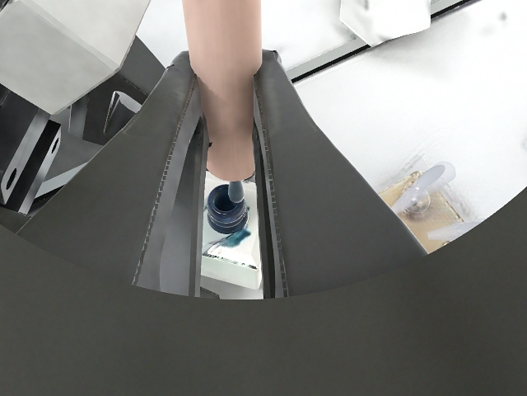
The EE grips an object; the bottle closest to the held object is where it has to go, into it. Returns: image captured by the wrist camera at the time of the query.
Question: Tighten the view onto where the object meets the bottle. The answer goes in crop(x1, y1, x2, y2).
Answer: crop(170, 140, 270, 240)
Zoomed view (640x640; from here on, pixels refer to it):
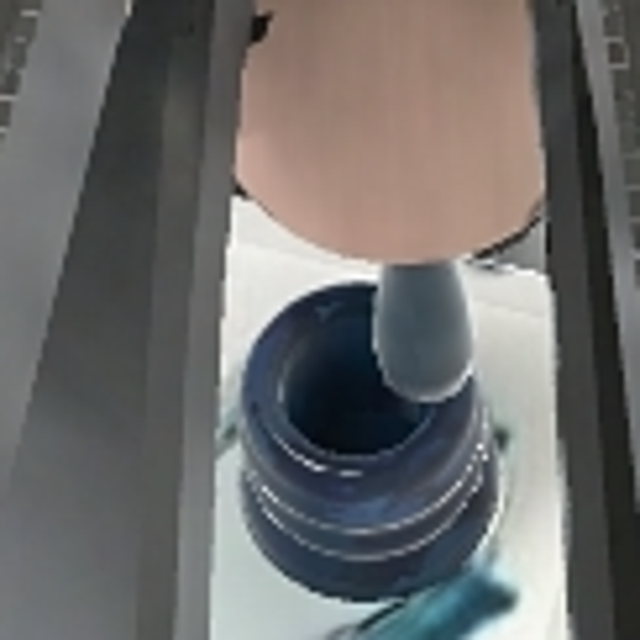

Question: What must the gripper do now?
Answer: Shift the object 3 mm left and 2 mm to the far side. Then slide it straight in.
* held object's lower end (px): (426, 370)
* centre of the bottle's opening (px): (357, 379)
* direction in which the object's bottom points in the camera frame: [-0.01, 0.44, 0.90]
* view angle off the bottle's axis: 25°
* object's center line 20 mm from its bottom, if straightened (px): (411, 172)
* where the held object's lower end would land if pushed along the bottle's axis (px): (429, 405)
